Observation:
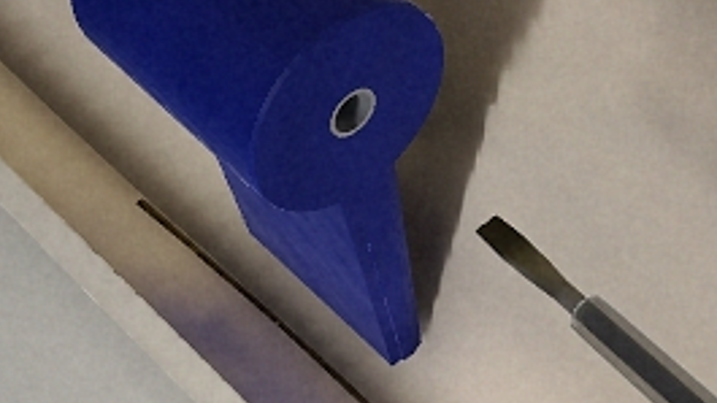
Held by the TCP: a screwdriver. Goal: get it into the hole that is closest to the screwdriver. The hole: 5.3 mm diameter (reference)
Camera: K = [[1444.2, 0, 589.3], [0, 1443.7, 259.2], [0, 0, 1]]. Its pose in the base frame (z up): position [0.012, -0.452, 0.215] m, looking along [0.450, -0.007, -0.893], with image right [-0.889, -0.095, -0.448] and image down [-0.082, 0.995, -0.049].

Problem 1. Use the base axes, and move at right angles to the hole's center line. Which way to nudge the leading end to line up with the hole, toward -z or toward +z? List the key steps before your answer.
Move toward the bottom of the picture ≈ 0.1 mm, along [0.50, 0.82, 0.28]
Move away from the viewer ≈ 7.0 mm, along [0.14, 0.24, -0.96]
z: 0.1 × 0.28 + 7.0 × -0.96 = -6.7 mm
Answer: -z

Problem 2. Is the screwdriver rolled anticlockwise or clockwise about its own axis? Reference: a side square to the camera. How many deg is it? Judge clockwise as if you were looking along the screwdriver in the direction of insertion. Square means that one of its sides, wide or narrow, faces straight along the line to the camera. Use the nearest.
Unclear from this view: somewhere between 47° clockwise and 19° clockwise. I'd look again from closer, or from another side.

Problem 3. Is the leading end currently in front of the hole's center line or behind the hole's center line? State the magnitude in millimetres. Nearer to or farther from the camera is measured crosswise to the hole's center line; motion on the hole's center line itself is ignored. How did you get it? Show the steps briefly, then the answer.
Leading end at (486, 223), hole at (353, 112)
Gap along the axis ≈ 25.2 mm
Pushed straight in, it lands at (326, 88)
Its miss has a component of 36.6 px toward the viewer
Scale that way ≈ 5.25 px/mm
Offset = 36.6 / 5.25 = 7.0 mm
Answer: 7.0 mm in front

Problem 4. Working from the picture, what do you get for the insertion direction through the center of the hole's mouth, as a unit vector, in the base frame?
[0.85, -0.52, 0.00]

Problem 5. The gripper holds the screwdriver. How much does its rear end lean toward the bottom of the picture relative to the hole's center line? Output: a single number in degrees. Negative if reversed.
1

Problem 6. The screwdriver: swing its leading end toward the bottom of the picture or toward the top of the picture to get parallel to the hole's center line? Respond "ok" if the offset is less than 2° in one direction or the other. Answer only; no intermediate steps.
ok

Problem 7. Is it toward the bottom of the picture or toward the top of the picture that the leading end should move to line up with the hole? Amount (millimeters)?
0.1 mm down

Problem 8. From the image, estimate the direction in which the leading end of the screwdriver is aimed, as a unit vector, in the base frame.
[0.85, -0.53, -0.04]

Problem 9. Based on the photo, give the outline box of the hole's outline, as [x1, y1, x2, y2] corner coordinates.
[334, 92, 371, 132]

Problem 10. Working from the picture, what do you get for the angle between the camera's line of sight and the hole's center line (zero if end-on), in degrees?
56

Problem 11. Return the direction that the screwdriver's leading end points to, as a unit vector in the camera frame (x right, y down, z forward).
[-0.69, -0.60, 0.42]

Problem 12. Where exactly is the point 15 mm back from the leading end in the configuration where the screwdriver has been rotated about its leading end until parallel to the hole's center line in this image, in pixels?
(592, 313)

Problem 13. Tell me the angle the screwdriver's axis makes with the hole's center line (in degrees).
2
